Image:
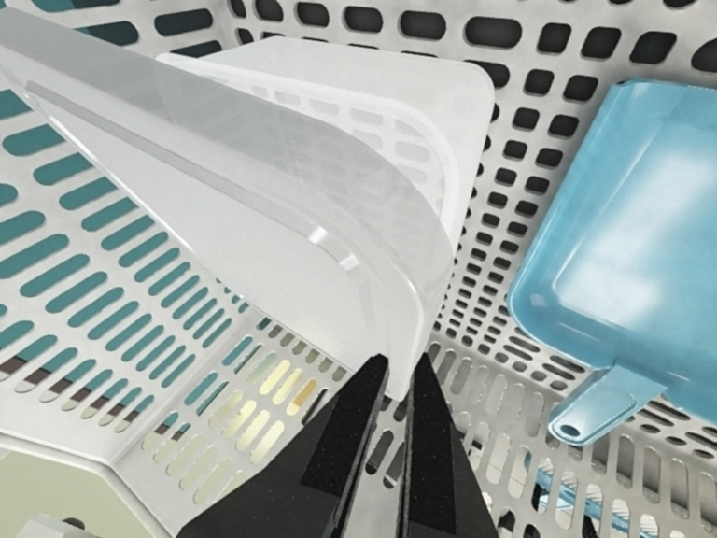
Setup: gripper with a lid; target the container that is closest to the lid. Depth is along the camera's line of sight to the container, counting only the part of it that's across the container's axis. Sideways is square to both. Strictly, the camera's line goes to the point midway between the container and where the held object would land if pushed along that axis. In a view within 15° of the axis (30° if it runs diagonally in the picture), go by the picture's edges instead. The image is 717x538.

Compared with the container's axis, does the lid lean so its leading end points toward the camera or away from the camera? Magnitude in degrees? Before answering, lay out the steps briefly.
Leading end at [280, 272]
10 mm back along its center line: [266, 289]
If it were straight, that would be at [265, 287]
The difference has a component of 1.1 px away from the camera
At about 0.65 px/mm, that's 1.1 / 0.65 = 1.7 mm
Its rear end leans asin(1.7 / 10) = 10° that way, so its leading end points toward the camera
Answer: Toward, 10 degrees
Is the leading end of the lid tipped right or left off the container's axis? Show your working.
Leading end at [280, 272]
10 mm back along its center line: [266, 289]
If it were straight, that would be at [265, 287]
The difference has a component of 1.9 px right
At about 2.15 px/mm, that's 1.9 / 2.15 = 0.9 mm
Its rear end leans asin(0.9 / 10) = 5° that way, so its leading end points left
Answer: Left
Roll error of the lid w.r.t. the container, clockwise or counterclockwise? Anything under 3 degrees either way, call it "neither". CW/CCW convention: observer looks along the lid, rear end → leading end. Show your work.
Across its leading end, its midline runs from [177, 212] to [421, 356]
Matched to the container, that would run from [184, 219] to [422, 352]
So it's rolled about 5° clockwise
Answer: Clockwise
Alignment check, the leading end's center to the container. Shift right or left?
Right
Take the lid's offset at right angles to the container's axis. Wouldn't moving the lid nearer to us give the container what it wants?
No
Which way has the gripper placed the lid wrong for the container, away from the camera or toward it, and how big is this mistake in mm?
Toward the camera, 15.8 mm.
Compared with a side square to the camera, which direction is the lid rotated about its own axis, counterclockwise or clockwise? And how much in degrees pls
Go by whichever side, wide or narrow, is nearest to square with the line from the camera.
Counterclockwise, 31 degrees
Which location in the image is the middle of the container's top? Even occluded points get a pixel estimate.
[310, 263]
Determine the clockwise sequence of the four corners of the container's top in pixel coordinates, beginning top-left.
[132, 45], [477, 116], [414, 391], [265, 303]
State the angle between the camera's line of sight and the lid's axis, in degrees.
78 degrees
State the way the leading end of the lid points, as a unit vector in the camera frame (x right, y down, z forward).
[0.54, -0.76, 0.35]
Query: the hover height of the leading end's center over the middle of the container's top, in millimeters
22.3 mm
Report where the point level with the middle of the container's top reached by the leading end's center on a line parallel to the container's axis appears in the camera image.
[308, 244]
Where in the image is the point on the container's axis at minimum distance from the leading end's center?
[284, 291]
